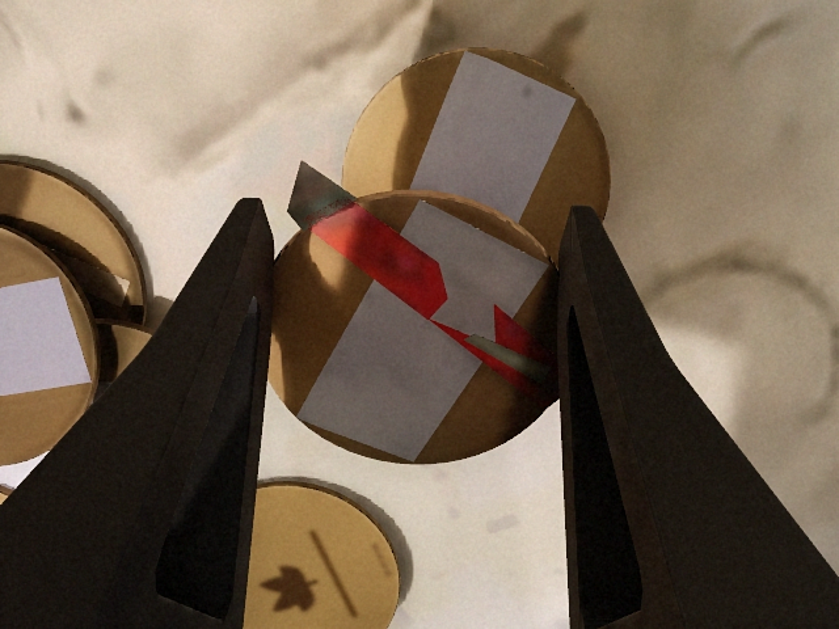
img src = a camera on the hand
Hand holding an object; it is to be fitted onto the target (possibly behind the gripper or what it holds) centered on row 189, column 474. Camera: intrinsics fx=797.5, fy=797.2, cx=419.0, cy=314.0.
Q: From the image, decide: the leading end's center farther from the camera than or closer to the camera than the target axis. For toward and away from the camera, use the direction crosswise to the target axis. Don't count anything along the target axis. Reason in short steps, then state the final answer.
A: Leading end at [414, 337], target at [474, 189]
Gap along the axis ≈ 34.6 mm
Pushed straight on, it lands at [420, 271]
Its miss has a component of 81.7 px farther from the camera
Scale that way ≈ 4.54 px/mm
Offset = 81.7 / 4.54 = 18.0 mm
Answer: farther

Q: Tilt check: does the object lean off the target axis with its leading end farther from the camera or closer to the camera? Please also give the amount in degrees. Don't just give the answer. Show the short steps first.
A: Leading end at [414, 337]
10 mm back along its center line: [412, 370]
If it were straight, that would be at [412, 362]
The difference has a component of 7.5 px farther from the camera
At about 5.42 px/mm, that's 7.5 / 5.42 = 1.4 mm
Its rear end leans asin(1.4 / 10) = 8° that way, so its leading end points closer to the camera
Answer: closer, 8 deg

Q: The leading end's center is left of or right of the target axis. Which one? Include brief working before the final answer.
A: Leading end at [414, 337], target at [474, 189]
Gap along the axis ≈ 34.6 mm
Pushed straight on, it lands at [420, 271]
Its miss has a component of 53.7 px left
Scale that way ≈ 4.72 px/mm
Offset = 53.7 / 4.72 = 11.4 mm
Answer: left
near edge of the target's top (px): [477, 47]
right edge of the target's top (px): [611, 189]
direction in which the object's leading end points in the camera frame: [0.03, -0.51, 0.86]
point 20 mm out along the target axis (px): [478, 216]
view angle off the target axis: 14 deg
